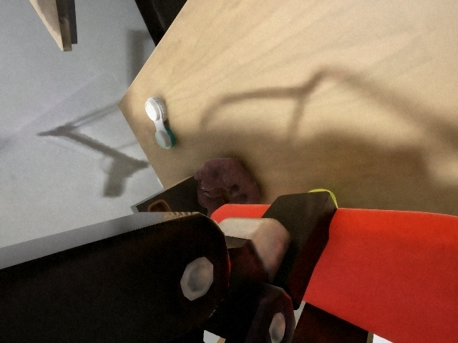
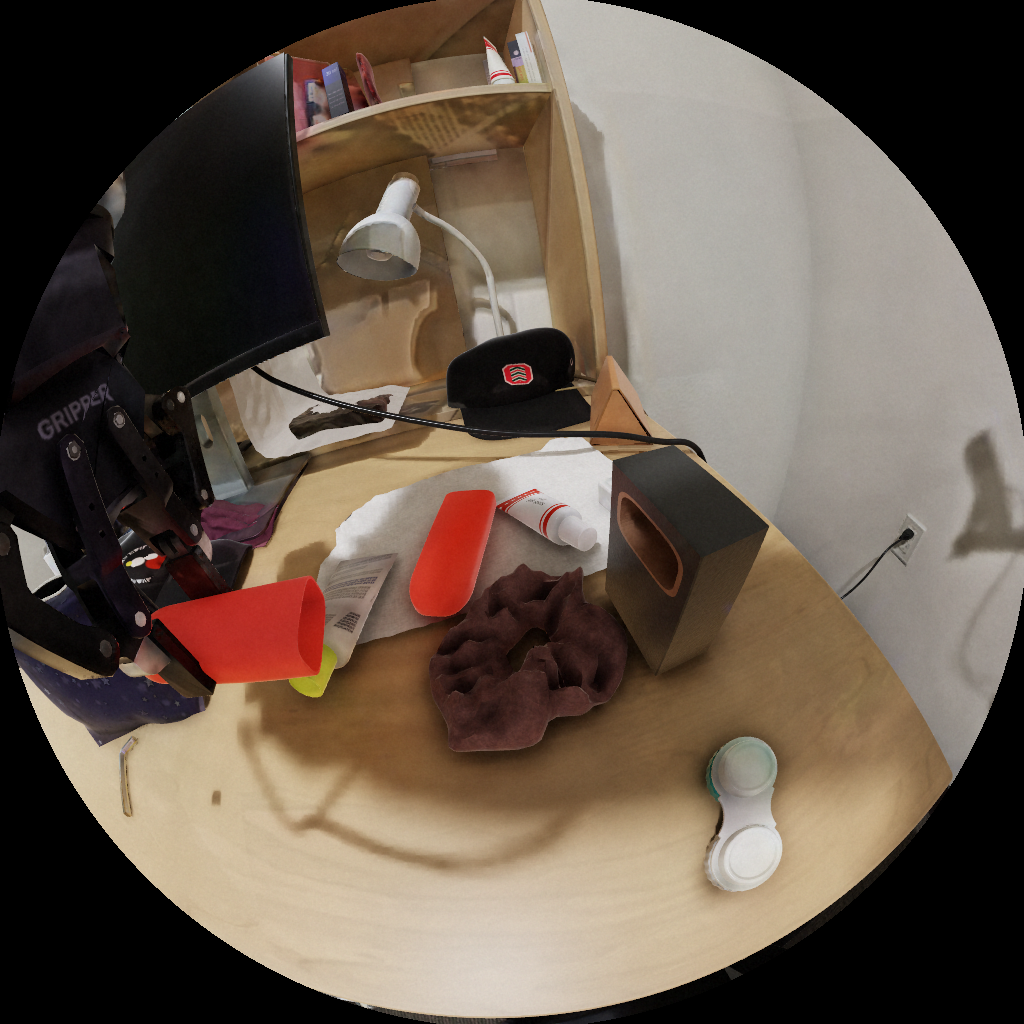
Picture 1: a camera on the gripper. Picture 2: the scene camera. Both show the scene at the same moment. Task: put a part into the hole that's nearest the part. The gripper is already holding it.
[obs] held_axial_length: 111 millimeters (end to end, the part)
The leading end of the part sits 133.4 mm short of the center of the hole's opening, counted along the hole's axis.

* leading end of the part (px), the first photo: x=231, y=235
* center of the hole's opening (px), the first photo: x=163, y=219
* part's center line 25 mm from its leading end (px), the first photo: x=258, y=242
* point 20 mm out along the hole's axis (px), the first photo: x=170, y=219
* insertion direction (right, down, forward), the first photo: [-0.62, 0.17, 0.76]
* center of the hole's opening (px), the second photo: x=646, y=541
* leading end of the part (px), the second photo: x=312, y=623
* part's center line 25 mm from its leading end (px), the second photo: x=261, y=631
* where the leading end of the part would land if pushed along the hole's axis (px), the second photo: x=642, y=528
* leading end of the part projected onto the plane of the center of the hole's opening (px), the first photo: x=162, y=223
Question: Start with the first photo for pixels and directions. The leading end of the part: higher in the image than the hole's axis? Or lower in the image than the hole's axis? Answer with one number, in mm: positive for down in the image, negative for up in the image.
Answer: 6
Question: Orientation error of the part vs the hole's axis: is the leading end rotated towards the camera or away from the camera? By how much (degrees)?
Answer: 3 degrees away
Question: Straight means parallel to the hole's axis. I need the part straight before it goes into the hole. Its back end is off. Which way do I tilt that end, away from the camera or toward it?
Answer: Away from the camera.
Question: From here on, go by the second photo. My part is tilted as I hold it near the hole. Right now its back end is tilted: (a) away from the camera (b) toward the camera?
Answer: b
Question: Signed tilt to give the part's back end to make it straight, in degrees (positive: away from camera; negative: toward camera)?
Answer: +3°
